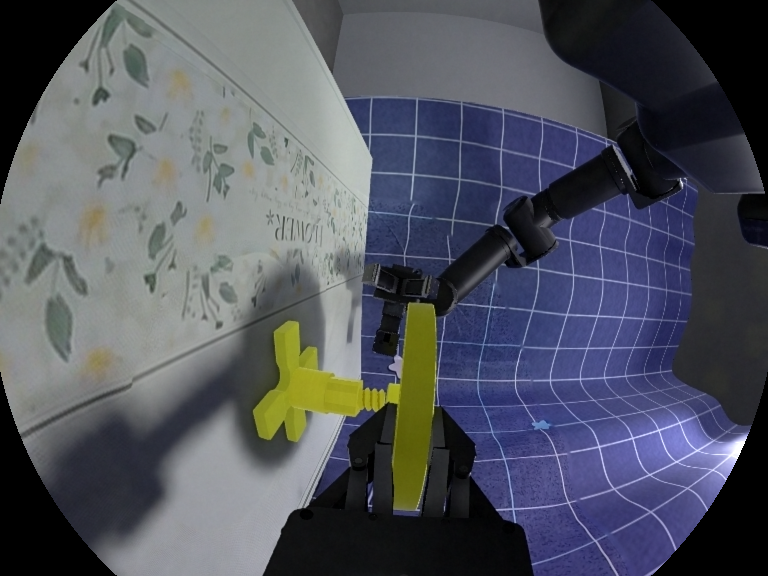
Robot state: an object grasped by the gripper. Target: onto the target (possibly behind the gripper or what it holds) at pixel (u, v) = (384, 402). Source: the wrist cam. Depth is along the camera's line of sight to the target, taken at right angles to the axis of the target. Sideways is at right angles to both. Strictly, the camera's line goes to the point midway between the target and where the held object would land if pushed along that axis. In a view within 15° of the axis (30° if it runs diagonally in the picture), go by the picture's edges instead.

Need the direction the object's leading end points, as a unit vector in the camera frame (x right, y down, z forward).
[-0.99, -0.06, 0.11]

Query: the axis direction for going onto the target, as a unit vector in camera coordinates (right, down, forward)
[-0.99, -0.09, 0.09]

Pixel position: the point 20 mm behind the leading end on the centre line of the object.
(408, 406)

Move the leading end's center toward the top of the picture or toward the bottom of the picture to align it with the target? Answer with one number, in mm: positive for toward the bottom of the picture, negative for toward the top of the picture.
-1.7

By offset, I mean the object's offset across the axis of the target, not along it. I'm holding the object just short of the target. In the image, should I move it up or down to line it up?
up

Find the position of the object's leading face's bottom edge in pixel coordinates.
(384, 426)

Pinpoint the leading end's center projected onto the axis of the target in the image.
(387, 402)

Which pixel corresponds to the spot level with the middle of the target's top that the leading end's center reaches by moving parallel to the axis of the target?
(383, 404)

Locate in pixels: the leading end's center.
(386, 404)
